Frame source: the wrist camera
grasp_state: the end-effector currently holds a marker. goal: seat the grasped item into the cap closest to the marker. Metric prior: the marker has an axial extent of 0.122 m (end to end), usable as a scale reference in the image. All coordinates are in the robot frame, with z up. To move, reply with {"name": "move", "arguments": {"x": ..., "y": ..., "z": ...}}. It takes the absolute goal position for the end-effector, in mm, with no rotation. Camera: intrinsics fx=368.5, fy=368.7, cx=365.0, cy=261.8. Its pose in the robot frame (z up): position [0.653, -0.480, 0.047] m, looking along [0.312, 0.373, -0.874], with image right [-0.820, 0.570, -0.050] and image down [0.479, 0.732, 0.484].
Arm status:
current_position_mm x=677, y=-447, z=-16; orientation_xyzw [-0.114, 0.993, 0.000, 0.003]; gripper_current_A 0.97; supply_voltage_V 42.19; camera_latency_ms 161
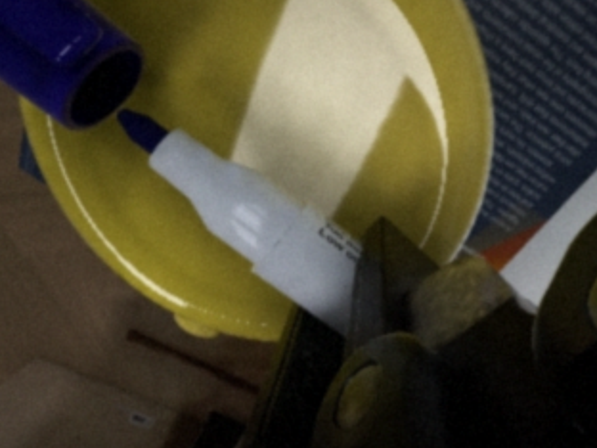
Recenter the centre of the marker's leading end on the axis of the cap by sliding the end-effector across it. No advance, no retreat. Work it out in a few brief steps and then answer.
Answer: Now at x=677, y=-447, z=-16
Move by x=-1, y=0, z=-1
x: 677 - 1 = 676
y: -447 + 0 = -447
z: -16 - 1 = -17
Answer: {"name": "move", "arguments": {"x": 676, "y": -447, "z": -17}}
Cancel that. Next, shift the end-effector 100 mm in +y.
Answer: {"name": "move", "arguments": {"x": 677, "y": -347, "z": -16}}
